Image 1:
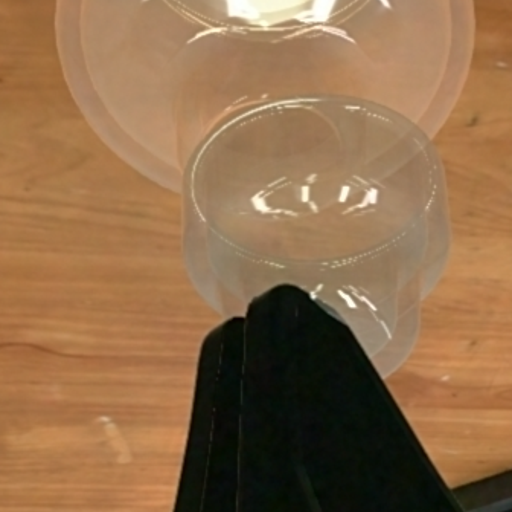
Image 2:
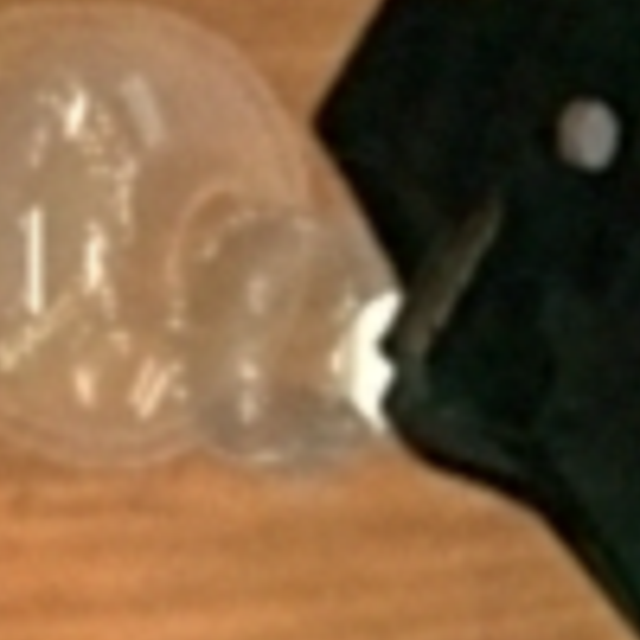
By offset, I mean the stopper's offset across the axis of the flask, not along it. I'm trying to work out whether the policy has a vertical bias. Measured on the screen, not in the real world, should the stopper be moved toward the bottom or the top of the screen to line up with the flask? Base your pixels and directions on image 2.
Top
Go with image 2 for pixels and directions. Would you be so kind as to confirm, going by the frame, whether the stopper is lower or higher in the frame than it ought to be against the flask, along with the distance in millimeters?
Lower, 9.7 mm
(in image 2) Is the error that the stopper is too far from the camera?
No
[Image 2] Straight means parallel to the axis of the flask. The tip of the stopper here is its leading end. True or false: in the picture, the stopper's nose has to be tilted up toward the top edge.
True
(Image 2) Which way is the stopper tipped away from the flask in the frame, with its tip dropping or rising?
dropping
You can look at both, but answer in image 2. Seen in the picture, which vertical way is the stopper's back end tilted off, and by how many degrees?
Up, 3°
